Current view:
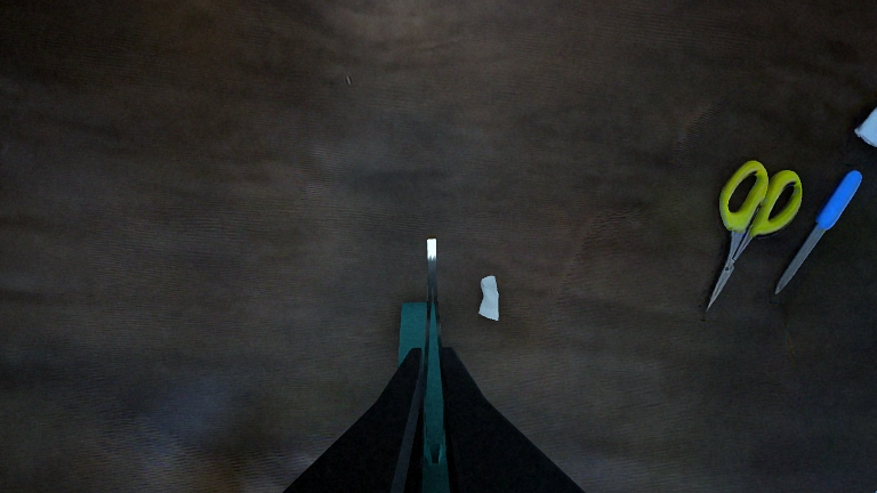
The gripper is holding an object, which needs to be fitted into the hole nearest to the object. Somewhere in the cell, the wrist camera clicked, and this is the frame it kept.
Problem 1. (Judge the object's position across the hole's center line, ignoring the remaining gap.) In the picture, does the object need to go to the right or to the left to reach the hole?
It needs to go to the left.

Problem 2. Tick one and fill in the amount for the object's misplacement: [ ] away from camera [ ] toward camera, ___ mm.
Toward camera, 10.5 mm

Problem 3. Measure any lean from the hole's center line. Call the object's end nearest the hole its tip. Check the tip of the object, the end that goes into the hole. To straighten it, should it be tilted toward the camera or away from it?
Toward the camera

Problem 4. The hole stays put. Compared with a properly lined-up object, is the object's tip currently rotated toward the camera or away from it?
The tip is rotated 7° away from the camera.

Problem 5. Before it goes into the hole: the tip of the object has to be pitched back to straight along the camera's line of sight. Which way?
Toward the lens
